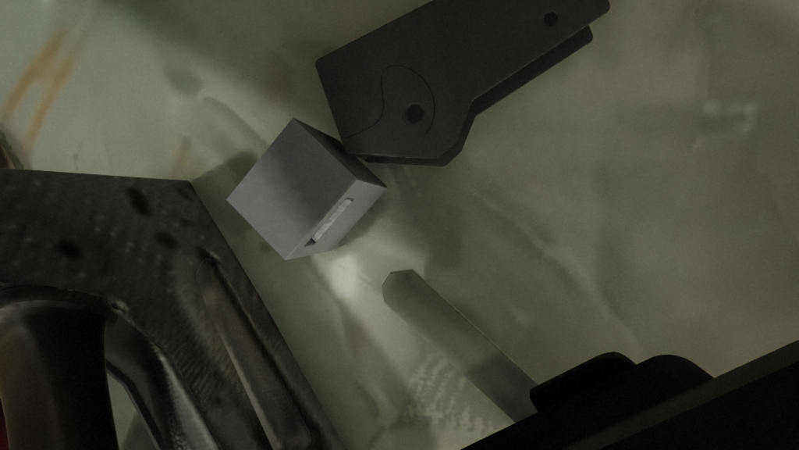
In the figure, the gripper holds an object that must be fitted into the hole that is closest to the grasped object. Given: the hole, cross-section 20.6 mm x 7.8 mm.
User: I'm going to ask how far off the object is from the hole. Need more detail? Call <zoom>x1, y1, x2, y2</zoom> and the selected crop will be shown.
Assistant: <zoom>270, 110, 580, 420</zoom>
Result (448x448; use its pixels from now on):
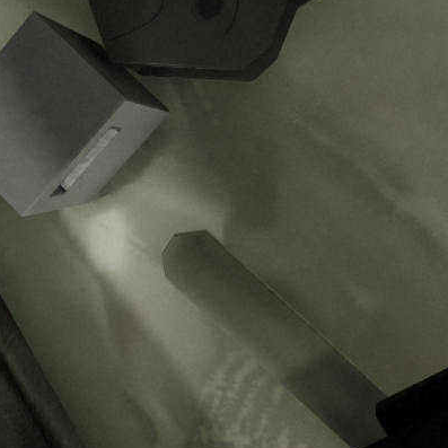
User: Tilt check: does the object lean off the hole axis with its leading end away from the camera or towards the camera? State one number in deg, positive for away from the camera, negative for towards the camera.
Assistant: -8
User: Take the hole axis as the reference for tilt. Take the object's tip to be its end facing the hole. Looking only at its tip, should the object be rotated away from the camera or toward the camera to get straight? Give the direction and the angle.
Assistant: Away from the camera, 8°
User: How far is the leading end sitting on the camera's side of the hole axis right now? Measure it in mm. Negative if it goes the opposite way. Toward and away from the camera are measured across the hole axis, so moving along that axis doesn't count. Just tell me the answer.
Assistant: -3.0
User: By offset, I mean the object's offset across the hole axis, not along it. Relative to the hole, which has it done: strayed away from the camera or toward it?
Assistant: away
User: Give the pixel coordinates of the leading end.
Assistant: [169, 240]
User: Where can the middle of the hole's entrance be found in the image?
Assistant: [86, 162]
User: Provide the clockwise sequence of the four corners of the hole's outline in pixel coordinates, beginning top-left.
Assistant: [108, 128], [120, 130], [65, 192], [51, 194]
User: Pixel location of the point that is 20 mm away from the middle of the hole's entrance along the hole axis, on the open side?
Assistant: [146, 221]
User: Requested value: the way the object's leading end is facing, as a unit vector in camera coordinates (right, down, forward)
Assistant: [-0.73, -0.68, 0.00]
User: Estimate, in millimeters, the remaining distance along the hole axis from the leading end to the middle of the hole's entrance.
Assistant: 26.4 mm
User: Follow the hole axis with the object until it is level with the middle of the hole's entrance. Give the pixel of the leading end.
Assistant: [90, 162]
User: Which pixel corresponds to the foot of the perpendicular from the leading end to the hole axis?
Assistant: [166, 241]
